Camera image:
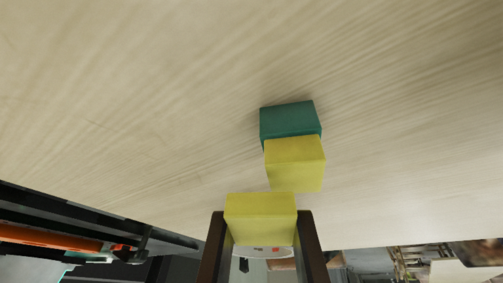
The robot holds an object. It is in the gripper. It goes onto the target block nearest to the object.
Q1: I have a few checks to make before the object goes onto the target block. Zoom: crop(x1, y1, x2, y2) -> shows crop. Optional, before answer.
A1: crop(150, 33, 400, 283)
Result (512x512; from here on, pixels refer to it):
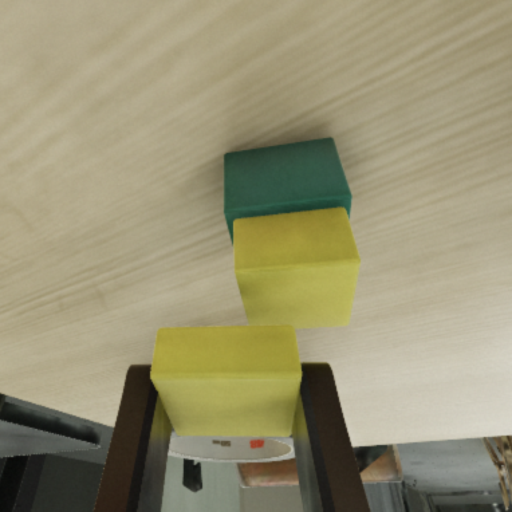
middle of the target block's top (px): (297, 302)
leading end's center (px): (229, 361)
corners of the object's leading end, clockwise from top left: (156, 325), (294, 322), (287, 390), (179, 391)
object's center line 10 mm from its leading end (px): (229, 406)
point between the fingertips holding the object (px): (229, 377)
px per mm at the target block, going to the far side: 1.9
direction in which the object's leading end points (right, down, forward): [0.03, -0.68, 0.73]
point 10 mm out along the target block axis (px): (303, 341)
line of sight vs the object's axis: 63.6°
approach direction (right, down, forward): [0.03, -0.76, 0.65]
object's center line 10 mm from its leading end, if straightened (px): (229, 408)

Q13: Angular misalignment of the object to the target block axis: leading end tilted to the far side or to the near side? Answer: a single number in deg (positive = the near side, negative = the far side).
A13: -6.2

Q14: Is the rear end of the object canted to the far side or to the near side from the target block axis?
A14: near side

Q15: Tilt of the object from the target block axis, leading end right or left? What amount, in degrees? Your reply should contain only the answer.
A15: left, 0.6°

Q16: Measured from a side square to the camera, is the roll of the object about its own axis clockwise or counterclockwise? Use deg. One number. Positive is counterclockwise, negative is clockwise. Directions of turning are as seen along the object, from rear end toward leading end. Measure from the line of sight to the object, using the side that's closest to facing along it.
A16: 3.1

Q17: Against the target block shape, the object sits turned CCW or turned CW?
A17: CW

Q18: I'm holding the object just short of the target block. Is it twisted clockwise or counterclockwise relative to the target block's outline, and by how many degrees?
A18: Clockwise, 5.9 degrees.
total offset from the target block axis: 17.6 mm
